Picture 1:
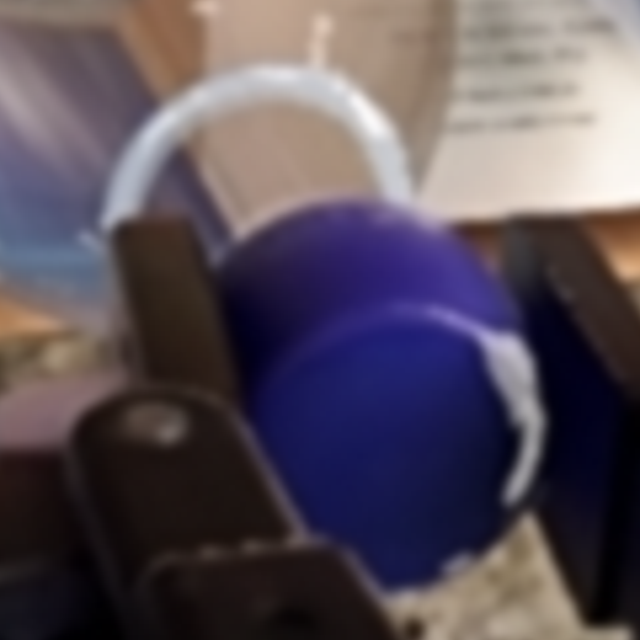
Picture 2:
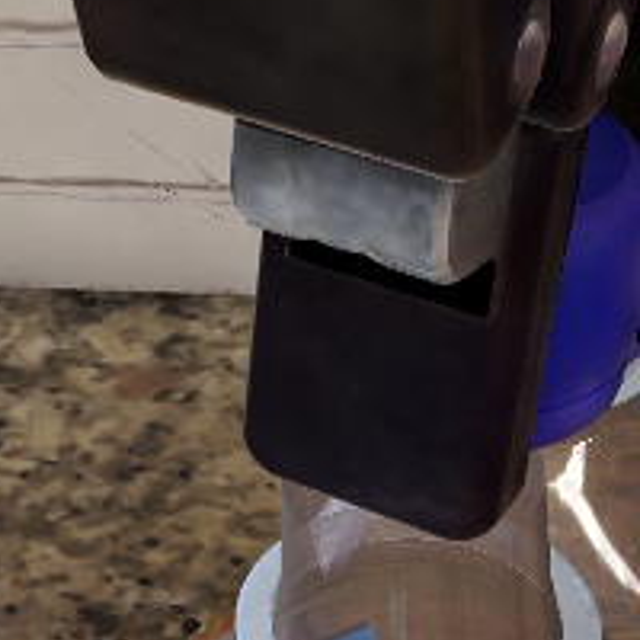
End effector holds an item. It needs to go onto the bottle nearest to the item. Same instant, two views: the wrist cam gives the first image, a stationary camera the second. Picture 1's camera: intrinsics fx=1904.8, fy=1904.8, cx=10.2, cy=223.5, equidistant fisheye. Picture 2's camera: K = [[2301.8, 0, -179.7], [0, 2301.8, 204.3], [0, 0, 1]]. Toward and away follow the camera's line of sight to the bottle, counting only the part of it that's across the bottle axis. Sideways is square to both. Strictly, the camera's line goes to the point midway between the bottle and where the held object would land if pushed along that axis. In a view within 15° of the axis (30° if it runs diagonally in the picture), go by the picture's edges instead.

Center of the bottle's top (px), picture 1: x=310, y=299
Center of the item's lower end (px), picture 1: x=340, y=345
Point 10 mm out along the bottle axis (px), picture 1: x=342, y=351
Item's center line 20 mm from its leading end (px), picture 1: x=387, y=452
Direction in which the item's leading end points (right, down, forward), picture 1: [-0.04, -0.38, 0.93]
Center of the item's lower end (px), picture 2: x=441, y=357
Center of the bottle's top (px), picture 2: x=410, y=472
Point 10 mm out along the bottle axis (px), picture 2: x=408, y=385
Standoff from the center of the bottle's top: 13.0 mm
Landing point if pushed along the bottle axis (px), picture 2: x=443, y=471
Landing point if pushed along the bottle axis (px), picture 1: x=299, y=277
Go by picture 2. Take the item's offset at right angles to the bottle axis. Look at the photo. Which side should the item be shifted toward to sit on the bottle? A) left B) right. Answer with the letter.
A
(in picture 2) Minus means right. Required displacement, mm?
2.9 mm
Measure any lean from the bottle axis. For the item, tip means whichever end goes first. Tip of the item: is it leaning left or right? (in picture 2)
Left.
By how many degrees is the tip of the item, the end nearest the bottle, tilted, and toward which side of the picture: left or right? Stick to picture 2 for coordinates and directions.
7° to the left
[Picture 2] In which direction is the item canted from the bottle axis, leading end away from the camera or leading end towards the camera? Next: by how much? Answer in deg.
Towards, 4°
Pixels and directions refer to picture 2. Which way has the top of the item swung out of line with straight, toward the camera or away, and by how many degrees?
Away from the camera, 4°
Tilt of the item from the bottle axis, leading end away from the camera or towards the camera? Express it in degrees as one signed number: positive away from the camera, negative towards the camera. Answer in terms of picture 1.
8
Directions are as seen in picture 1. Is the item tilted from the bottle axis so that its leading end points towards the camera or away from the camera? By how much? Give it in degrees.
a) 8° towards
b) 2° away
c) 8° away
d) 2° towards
c
